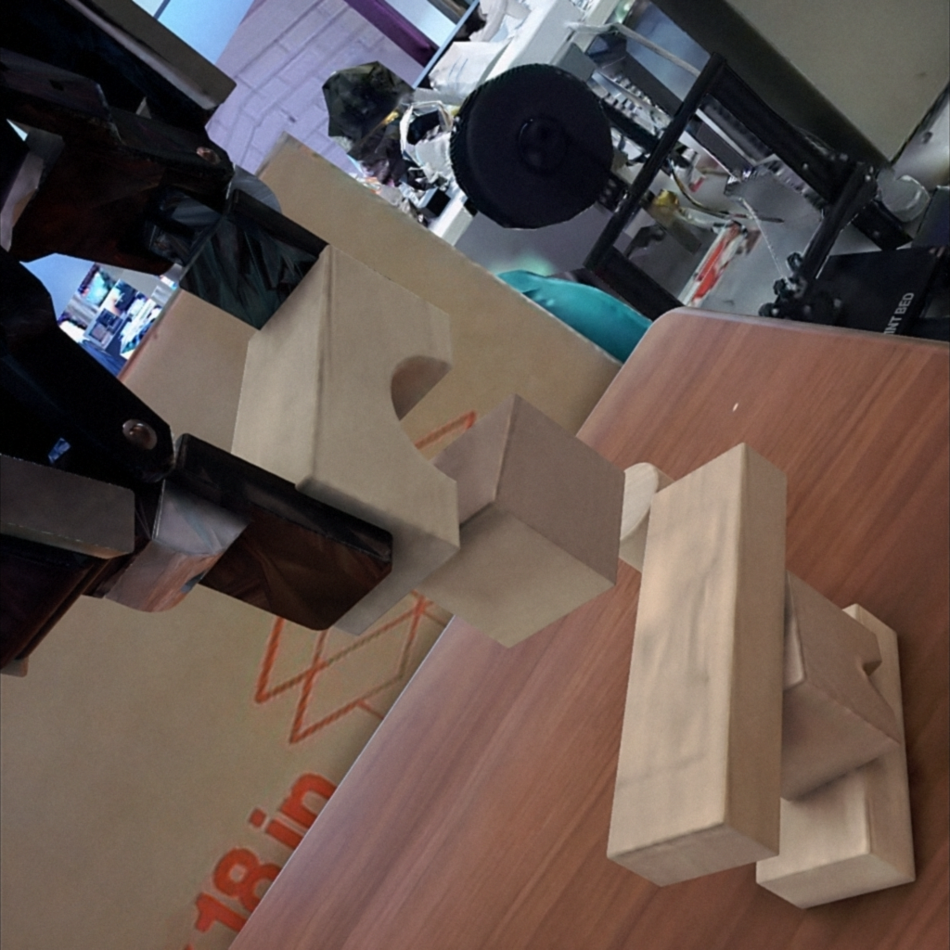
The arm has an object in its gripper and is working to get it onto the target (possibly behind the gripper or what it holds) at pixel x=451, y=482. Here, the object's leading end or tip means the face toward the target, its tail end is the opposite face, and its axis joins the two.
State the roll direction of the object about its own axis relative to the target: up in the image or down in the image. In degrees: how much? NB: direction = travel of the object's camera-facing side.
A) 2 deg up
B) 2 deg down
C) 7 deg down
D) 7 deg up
D
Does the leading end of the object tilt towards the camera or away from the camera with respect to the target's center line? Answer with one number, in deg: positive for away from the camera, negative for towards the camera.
7
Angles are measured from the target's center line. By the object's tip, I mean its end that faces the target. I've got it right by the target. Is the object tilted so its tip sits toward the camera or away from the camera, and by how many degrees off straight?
Tip away from the camera, 7°
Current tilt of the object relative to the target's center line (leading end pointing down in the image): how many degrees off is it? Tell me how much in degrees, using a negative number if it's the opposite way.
-6
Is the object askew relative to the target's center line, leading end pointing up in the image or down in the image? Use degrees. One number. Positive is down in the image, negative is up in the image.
-6
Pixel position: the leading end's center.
(408, 467)
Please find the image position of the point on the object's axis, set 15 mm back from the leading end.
(340, 432)
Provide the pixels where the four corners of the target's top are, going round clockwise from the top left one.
(418, 467), (514, 387), (492, 501), (389, 578)
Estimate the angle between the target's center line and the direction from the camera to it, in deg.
70
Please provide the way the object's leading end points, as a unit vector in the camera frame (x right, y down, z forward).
[0.78, 0.41, 0.47]
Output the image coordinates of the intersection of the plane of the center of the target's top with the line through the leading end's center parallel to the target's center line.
(441, 489)
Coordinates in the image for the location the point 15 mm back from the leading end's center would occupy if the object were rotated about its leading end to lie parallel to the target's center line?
(342, 423)
